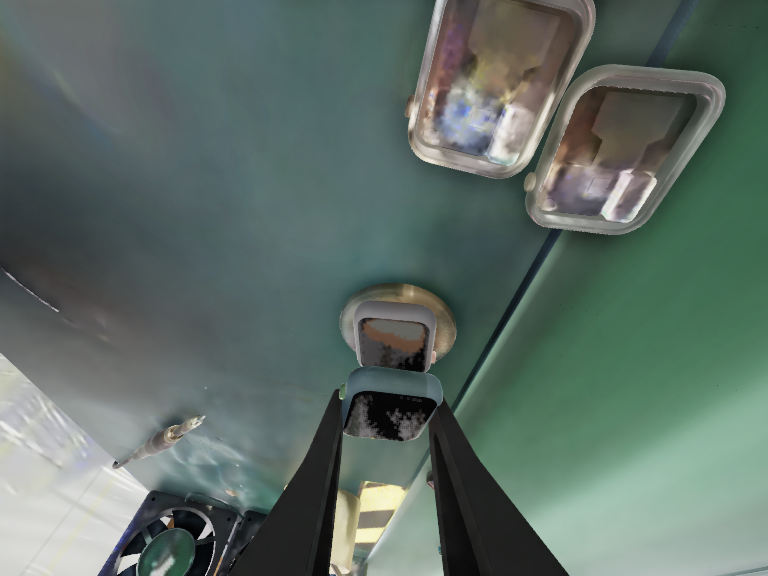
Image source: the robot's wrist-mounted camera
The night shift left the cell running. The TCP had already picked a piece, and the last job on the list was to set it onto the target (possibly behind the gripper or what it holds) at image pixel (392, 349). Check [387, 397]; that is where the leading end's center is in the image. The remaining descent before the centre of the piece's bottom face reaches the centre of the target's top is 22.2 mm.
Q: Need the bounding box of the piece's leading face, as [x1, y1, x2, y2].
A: [337, 362, 446, 425]
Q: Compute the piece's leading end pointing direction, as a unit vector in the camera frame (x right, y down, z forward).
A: [0.00, -0.66, 0.75]
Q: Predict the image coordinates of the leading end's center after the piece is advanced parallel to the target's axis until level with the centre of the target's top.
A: [393, 354]
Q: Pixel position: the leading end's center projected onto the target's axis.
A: [386, 392]
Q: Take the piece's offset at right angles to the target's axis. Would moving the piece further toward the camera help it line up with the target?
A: Yes
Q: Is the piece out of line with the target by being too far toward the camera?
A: No
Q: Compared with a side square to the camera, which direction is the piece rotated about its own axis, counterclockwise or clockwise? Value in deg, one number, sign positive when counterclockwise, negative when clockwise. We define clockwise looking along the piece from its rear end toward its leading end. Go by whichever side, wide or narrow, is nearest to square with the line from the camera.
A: -13
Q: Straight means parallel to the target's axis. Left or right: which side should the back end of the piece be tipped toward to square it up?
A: Left
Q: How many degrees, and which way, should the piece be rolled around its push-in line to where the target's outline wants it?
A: 13° counterclockwise.
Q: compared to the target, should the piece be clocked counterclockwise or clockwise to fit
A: counterclockwise
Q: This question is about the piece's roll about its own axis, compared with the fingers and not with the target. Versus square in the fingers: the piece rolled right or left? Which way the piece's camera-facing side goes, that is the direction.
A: Right
